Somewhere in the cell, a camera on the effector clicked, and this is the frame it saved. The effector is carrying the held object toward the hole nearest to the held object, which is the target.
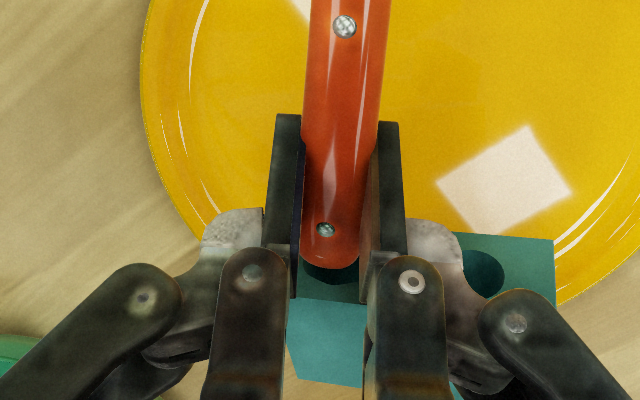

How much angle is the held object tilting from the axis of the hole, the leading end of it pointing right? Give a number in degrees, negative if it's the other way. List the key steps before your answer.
Leading end at (326, 261)
50 mm back along its center line: (341, 92)
If it were straight, that would be at (296, 107)
The difference has a component of 48.1 px right
At about 4.86 px/mm, that's 48.1 / 4.86 = 9.9 mm
Its tail end leans asin(9.9 / 50) = 11° that way, so its leading end points left
=> -11
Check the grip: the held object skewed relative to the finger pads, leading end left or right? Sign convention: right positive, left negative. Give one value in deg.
1
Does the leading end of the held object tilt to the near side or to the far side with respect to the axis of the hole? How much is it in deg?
5° to the near side
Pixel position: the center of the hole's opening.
(338, 260)
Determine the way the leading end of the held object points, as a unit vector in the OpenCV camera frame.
[-0.05, 0.77, 0.63]
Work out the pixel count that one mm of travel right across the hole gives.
3.8
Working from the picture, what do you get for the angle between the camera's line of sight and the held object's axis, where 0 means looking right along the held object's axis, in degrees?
45
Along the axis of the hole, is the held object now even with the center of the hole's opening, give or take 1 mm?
Yes
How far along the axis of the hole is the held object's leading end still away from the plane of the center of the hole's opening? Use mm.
0.4 mm
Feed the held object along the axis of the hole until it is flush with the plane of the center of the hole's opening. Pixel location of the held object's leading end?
(327, 262)
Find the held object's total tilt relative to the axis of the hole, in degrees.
12
